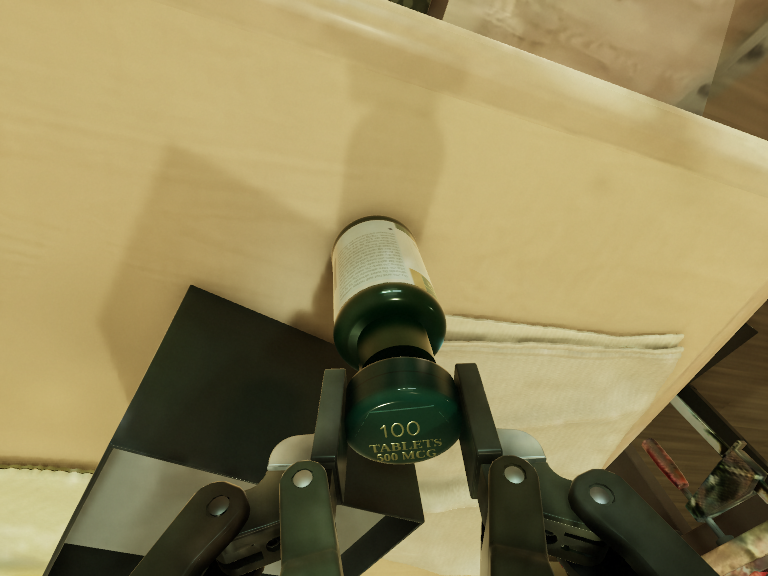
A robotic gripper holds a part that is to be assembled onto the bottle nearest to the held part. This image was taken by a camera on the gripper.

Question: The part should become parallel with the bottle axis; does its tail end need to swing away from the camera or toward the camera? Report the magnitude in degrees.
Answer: Toward, 1 deg
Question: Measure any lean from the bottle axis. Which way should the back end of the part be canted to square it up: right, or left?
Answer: It should be canted right.
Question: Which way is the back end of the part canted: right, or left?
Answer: It's canted left.
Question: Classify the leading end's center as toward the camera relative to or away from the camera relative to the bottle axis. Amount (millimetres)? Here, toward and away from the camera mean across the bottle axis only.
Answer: Toward, 6 mm
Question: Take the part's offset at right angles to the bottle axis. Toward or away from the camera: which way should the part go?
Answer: Away from the camera
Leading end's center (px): (400, 394)
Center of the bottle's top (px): (398, 374)
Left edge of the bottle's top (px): (360, 382)
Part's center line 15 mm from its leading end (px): (404, 431)
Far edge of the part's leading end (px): (407, 427)
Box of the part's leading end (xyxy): [344, 355, 455, 428]
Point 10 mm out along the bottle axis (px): (402, 394)
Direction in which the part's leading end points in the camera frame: [-0.04, -0.58, 0.81]
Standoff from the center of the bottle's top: 15 mm
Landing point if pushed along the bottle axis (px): (394, 364)
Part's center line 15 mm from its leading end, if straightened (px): (407, 430)
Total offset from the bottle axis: 6 mm
